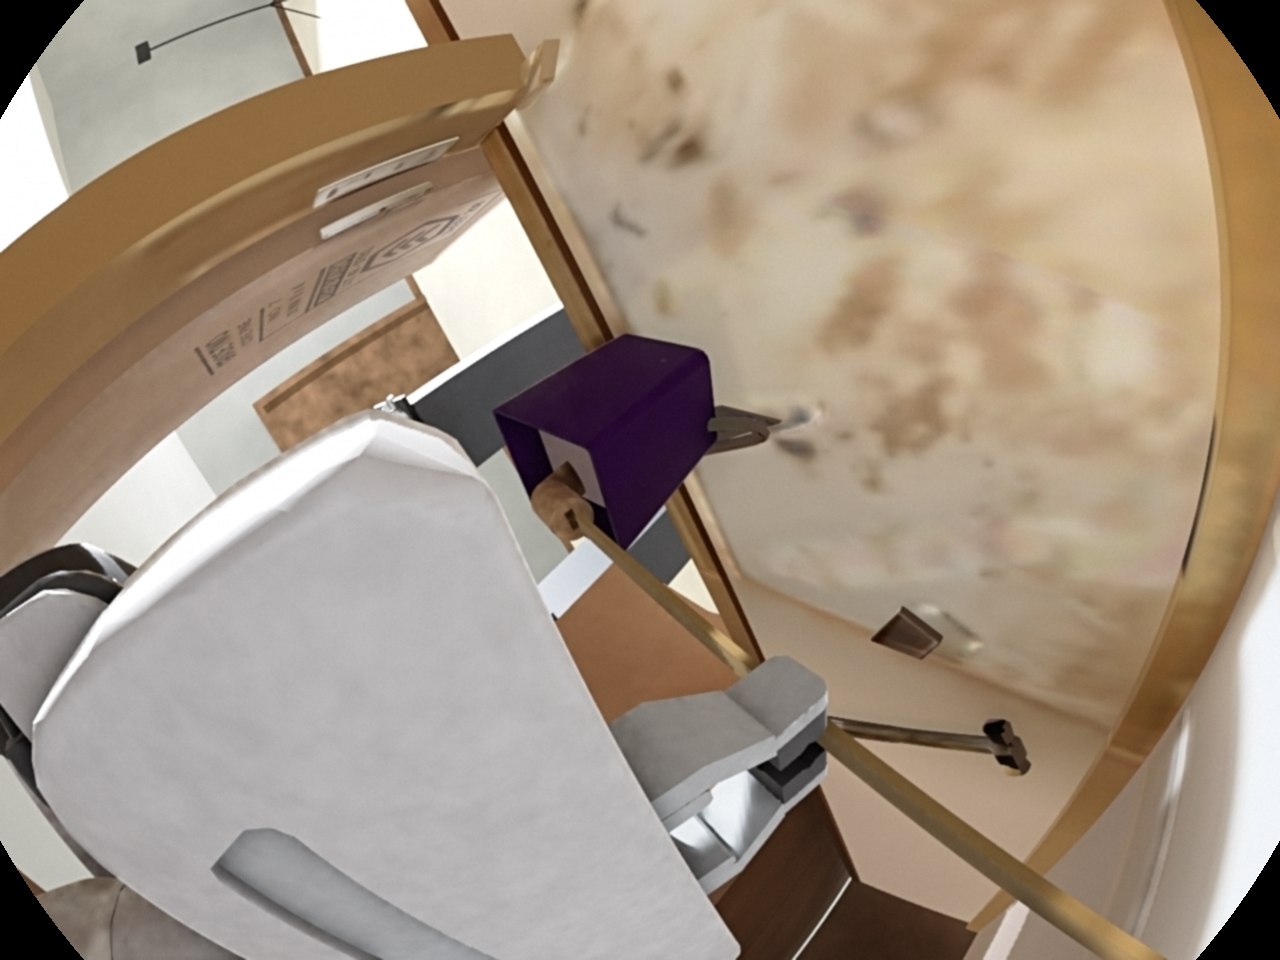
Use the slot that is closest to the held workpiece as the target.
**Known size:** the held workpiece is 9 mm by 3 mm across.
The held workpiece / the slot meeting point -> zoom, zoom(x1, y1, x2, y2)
zoom(520, 460, 620, 560)
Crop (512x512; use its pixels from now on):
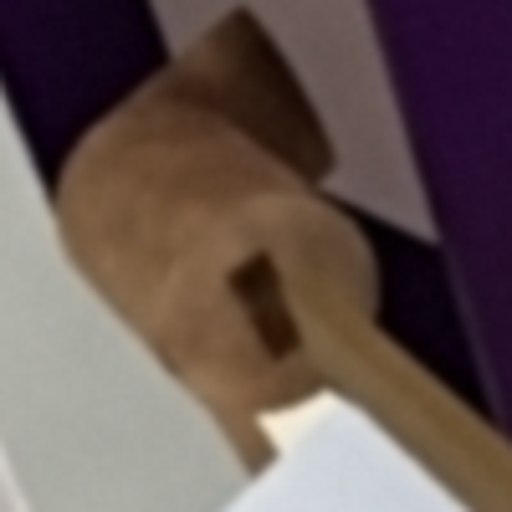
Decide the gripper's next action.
Roll the held workpiece 8 degrees counterclockwise, as seen from its rear end. Shift the held workpiece 2.9 mm down in the image. Then push it straight in.
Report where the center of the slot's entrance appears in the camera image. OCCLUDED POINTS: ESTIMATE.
(269, 306)
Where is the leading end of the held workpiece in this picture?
(311, 318)
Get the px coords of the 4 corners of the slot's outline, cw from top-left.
(223, 276), (264, 248), (315, 335), (274, 362)
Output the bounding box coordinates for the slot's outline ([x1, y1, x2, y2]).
[223, 248, 315, 362]
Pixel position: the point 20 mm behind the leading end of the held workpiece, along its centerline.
(397, 397)
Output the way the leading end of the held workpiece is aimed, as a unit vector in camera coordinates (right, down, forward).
[-0.47, -0.26, 0.84]
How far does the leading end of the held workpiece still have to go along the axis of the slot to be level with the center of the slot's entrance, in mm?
12.0 mm
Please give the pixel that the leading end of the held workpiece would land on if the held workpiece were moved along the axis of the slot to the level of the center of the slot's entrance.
(265, 277)
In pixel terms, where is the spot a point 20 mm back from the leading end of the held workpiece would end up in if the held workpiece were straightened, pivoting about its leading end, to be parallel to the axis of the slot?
(397, 393)
